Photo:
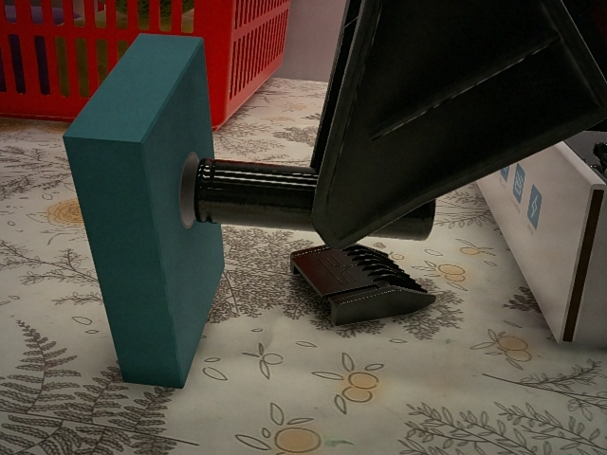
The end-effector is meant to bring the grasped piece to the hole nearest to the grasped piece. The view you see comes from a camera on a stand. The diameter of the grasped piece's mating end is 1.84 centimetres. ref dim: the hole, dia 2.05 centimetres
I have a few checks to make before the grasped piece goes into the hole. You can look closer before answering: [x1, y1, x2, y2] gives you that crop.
[130, 50, 380, 300]
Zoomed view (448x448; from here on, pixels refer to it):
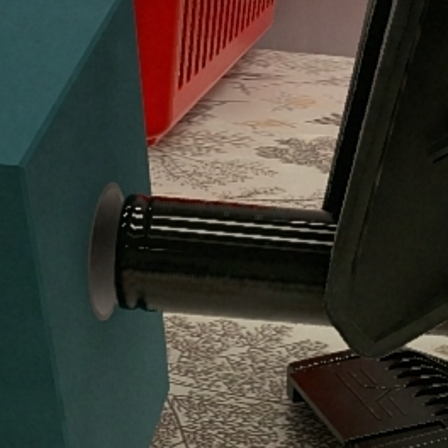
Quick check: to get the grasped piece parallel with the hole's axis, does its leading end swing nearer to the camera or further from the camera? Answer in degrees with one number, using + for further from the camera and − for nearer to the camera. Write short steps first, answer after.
If it were straight, the grasped piece would be seen about 75° from end-on
It's seen about 84° from end-on
Its back end leans 84 - 75 = 9° further from the camera, so its leading end points nearer to the camera
Answer: 9
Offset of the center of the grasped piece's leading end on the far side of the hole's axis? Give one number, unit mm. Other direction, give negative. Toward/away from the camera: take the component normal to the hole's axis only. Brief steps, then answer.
Leading end at (120,250), hole at (108,251)
Gap along the axis ≈ 3.9 mm
Pushed straight in, it lands at (97,248)
Its miss has a component of 11.5 px nearer to the camera
Scale that way ≈ 1.7 px/mm
Offset = 11.5 / 1.7 = 6.8 mm
Answer: -6.8
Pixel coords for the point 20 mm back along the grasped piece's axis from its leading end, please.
(246,262)
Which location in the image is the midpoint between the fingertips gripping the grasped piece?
(311,258)
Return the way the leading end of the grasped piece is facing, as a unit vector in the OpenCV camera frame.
[-1.00, -0.09, -0.04]
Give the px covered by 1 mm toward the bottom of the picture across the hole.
6.1
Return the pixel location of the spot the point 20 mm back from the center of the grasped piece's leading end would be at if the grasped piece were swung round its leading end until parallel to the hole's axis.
(244,261)
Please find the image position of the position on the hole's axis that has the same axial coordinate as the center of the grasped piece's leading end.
(131,253)
